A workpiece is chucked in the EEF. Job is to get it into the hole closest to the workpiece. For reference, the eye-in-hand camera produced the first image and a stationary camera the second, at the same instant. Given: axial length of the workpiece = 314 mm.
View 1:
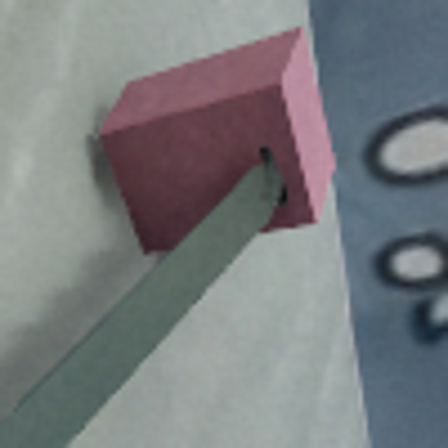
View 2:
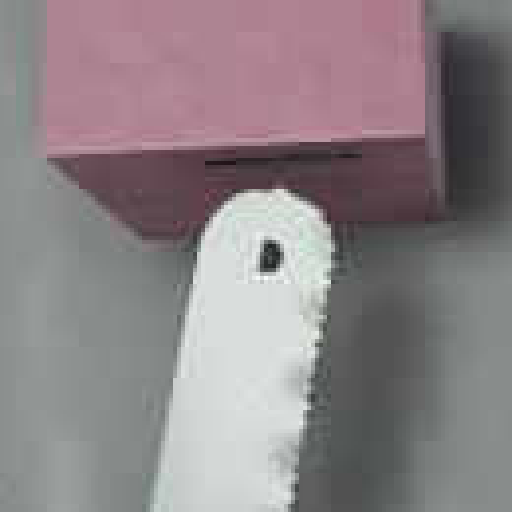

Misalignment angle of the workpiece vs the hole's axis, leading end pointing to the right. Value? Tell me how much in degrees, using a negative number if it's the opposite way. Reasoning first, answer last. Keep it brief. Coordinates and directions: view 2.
Leading end at (280, 188)
20 mm back along its center line: (238, 421)
If it were straight, that would be at (281, 421)
The difference has a component of 43.5 px to the left
At about 12.27 px/mm, that's 43.5 / 12.27 = 3.5 mm
Its rear end leans asin(3.5 / 20) = 10° that way, so its leading end points to the right
So: 10
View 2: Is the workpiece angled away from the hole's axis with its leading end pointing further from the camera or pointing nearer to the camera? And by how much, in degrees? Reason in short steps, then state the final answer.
If it were straight, the workpiece would be seen about 76° from end-on
It's seen about 84° from end-on
Its rear end leans 84 - 76 = 8° further from the camera, so its leading end points nearer to the camera
So: Nearer, 8°
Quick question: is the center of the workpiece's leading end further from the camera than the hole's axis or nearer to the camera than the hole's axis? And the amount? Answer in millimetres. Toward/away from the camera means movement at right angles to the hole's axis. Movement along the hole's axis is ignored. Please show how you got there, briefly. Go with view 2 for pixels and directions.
View 2: leading end at (280, 188), hole at (279, 158)
View 1: leading end at (272, 183), hole at (275, 175)
Let g be the gap along the axis, d the offset away from view 2's camera, and s the offset to the right in view 2
s ≈ 0.0 mm
In view 2 it looks 2.6 mm out along the axis: 0.96 g + 0.27 d = 2.6
In view 1 it looks 0.1 mm across the axis (right is positive): -0.95 d + 0.32 s = 0.1
Solving: g = 2.7 mm, d = -0.1 mm
So: Nearer, 0.1 mm
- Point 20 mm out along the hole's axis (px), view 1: (254, 233)
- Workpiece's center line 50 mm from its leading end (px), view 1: (163, 299)
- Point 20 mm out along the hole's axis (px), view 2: (280, 388)
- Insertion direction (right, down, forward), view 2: [-0.07, -0.95, 0.30]
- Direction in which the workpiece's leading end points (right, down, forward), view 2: [0.13, -0.97, 0.20]
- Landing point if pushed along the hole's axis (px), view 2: (280, 158)
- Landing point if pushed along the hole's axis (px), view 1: (275, 176)
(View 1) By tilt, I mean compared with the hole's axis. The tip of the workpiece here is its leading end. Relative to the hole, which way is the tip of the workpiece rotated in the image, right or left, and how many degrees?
Right, 11 degrees
